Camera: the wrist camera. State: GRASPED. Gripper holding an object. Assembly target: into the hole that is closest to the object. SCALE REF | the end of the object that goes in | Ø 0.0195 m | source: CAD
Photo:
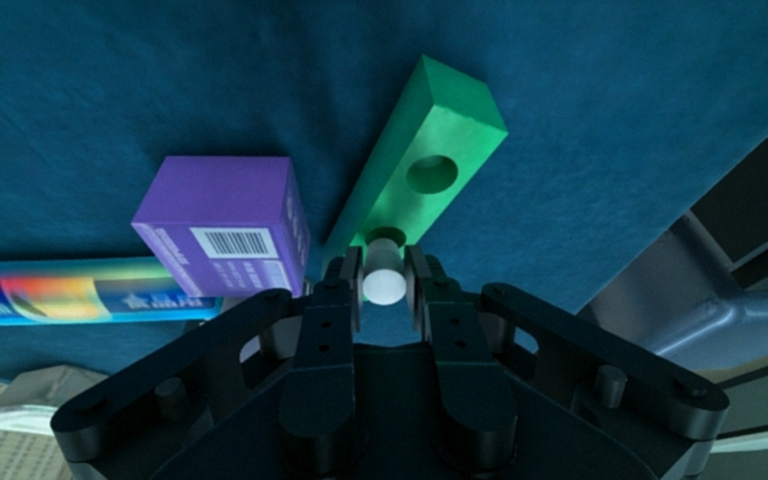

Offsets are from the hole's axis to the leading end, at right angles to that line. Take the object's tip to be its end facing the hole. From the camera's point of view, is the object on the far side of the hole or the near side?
The far side
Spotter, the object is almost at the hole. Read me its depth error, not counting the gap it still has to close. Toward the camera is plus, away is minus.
-3.4 mm
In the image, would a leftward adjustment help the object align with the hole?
No
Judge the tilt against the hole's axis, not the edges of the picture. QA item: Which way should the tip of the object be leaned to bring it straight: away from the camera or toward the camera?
The tip should be leaned 22° toward the camera.
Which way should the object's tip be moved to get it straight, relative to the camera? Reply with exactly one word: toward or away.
toward
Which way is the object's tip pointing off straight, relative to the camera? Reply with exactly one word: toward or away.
away
